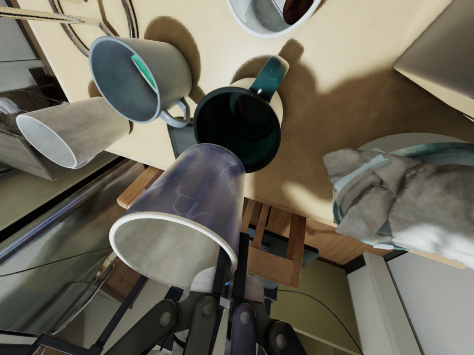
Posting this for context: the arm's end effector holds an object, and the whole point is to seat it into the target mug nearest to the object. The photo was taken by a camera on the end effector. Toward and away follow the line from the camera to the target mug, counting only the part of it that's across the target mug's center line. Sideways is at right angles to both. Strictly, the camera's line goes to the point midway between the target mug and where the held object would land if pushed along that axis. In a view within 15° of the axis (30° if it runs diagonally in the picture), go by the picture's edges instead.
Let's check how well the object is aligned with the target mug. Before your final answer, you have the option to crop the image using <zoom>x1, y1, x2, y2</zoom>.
<zoom>110, 60, 360, 310</zoom>
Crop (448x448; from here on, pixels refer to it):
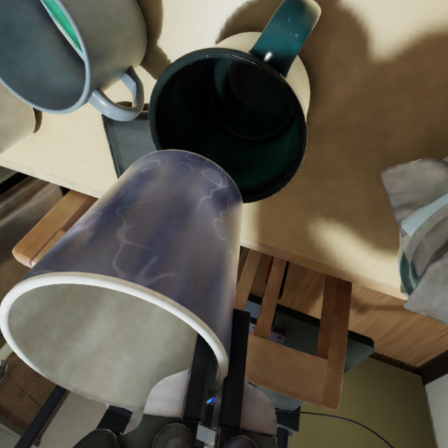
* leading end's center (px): (181, 207)
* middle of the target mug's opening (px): (222, 139)
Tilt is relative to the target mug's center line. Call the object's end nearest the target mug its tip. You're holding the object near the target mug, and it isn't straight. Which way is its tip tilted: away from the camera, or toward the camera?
away
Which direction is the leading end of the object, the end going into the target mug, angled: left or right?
left
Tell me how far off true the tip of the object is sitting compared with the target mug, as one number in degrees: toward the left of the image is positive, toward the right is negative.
5°
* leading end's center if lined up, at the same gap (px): (200, 173)
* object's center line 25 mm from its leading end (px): (170, 233)
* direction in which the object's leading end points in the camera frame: [0.12, -0.55, 0.82]
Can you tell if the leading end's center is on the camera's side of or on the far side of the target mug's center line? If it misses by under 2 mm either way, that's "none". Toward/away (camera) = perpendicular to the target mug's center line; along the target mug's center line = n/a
far side
